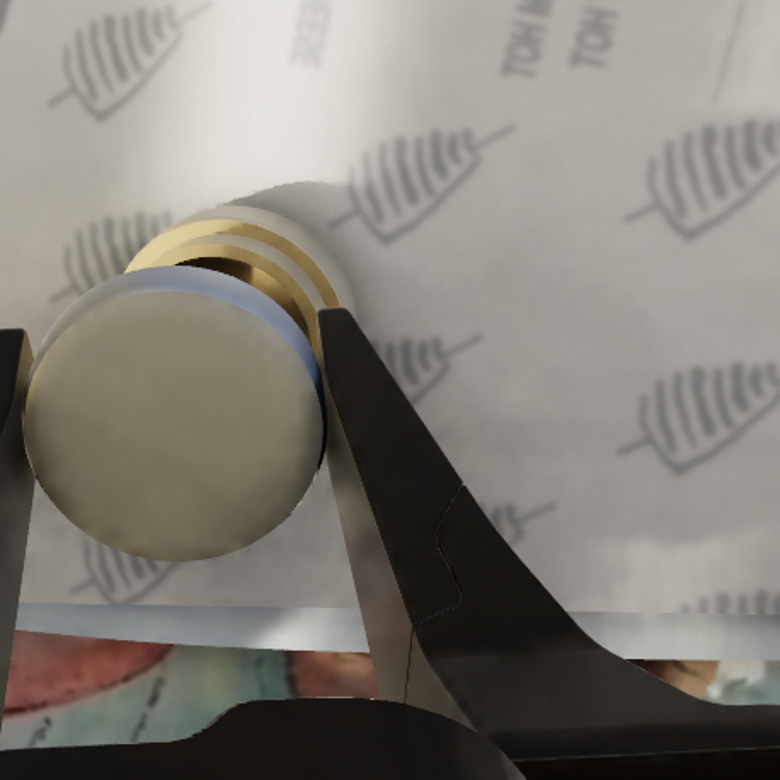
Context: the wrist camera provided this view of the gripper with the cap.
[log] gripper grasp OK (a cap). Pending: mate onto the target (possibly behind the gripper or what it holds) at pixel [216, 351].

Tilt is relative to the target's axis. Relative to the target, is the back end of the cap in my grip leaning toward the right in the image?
Yes
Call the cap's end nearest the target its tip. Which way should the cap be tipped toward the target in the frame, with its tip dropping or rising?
dropping
